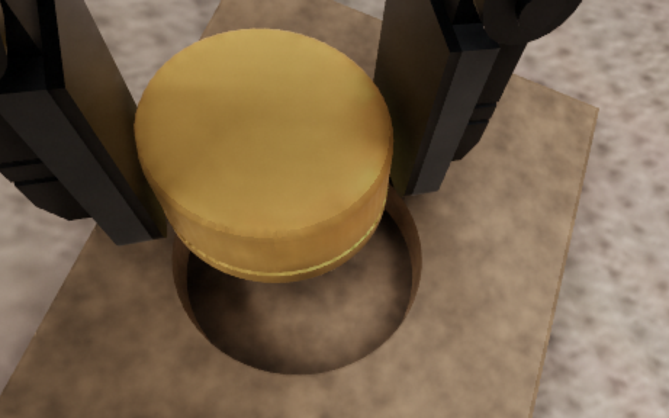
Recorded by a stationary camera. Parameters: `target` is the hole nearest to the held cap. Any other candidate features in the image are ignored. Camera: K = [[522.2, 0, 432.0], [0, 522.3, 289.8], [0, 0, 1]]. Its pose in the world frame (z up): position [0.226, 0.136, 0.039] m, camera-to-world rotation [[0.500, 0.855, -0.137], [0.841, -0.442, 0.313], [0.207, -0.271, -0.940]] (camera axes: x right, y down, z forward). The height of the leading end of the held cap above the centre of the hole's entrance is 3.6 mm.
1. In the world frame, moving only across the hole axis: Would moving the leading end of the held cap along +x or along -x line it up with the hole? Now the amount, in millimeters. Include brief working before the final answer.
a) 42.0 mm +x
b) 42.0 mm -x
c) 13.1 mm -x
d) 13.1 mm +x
Move right ≈ 2.8 mm, along [0.35, 0.94, 0.00]
Move to the far side ≈ -12.9 mm, along [-0.94, 0.35, 0.00]
x: 2.8 × 0.35 + -12.9 × -0.94 = 13.1 mm
Answer: d
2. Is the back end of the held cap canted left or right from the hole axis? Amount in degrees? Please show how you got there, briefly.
Leading end at [279, 183]
10 mm back along its center line: [274, 151]
If it were straight, that would be at [275, 155]
The difference has a component of 0.8 px left
At about 6.17 px/mm, that's 0.8 / 6.17 = 0.1 mm
Its back end leans asin(0.1 / 10) = 1° that way, so its leading end points right
Answer: Left, 1 deg
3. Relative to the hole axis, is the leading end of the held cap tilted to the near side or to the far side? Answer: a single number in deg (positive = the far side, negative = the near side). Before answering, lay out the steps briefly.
Leading end at [279, 183]
10 mm back along its center line: [274, 151]
If it were straight, that would be at [275, 155]
The difference has a component of 4.1 px to the far side
At about 5.35 px/mm, that's 4.1 / 5.35 = 0.8 mm
Its back end leans asin(0.8 / 10) = 5° that way, so its leading end points to the near side
Answer: -5
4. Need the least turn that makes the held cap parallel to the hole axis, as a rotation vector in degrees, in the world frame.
[1, 4, 0]
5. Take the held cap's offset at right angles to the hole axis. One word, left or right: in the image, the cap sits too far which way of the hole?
left
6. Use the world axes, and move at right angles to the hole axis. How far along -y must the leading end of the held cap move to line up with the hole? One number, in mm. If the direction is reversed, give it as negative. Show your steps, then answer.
Move right ≈ 2.8 mm, along [0.35, 0.94, 0.00]
Move to the far side ≈ -12.9 mm, along [-0.94, 0.35, 0.00]
y: 2.8 × 0.94 + -12.9 × 0.35 = -1.9 mm
Answer: 1.9
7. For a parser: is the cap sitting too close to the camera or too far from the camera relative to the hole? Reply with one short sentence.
It is too far from the camera.
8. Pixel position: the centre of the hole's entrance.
[303, 253]
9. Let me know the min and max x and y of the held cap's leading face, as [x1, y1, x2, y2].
[163, 96, 386, 283]
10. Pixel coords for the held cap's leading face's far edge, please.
[269, 95]
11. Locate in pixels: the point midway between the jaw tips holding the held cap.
[276, 152]
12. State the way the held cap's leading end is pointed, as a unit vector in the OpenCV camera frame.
[-0.18, 0.34, 0.92]
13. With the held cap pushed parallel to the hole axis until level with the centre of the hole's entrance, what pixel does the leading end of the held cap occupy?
[280, 192]
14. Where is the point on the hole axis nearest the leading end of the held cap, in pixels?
[302, 246]
